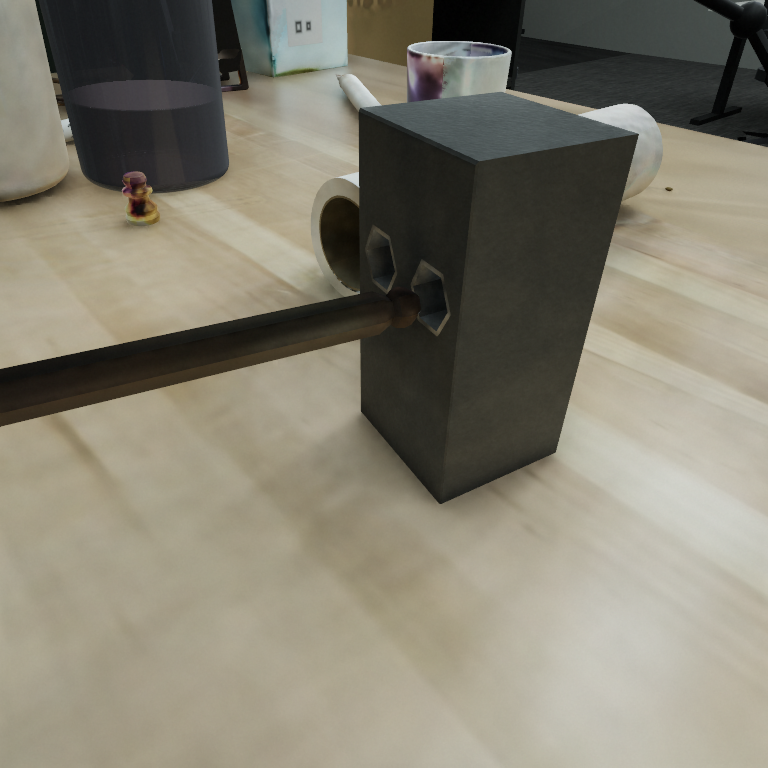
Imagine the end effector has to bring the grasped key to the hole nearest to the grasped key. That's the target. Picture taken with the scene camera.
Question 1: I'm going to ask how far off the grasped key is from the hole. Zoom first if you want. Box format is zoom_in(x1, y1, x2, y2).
zoom_in(270, 180, 490, 400)
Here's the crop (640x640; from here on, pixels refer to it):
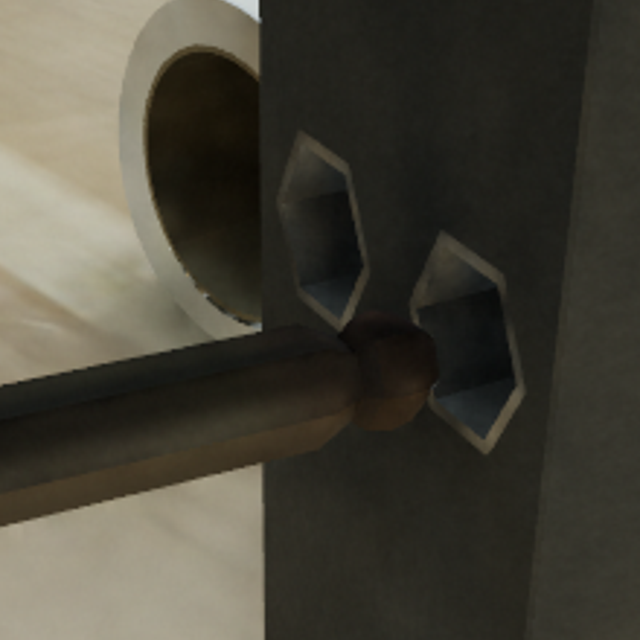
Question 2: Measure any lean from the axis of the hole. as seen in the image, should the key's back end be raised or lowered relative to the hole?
it should be lowered.
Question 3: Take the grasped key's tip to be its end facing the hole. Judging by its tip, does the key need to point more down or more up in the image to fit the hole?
up
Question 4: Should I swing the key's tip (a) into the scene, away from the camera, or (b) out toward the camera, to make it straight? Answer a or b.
b
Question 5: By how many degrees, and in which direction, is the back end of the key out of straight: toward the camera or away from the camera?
3°, toward the camera
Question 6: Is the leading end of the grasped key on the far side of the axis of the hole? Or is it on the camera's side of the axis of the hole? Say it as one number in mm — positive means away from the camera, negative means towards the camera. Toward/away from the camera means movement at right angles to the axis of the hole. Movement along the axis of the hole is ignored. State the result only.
4.0
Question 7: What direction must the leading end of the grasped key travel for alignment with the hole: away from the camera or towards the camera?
Towards
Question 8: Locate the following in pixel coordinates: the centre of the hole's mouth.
[464, 344]
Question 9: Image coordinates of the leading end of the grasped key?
[421, 361]
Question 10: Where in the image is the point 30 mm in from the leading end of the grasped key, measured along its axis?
[87, 436]
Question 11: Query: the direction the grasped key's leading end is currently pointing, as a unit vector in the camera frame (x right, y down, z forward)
[0.86, -0.25, 0.46]
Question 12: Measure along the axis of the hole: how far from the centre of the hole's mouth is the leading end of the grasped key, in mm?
2.0 mm
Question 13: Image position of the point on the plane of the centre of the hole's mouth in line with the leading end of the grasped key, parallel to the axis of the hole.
[441, 356]
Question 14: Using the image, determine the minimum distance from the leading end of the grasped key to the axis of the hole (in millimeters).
4.1 mm
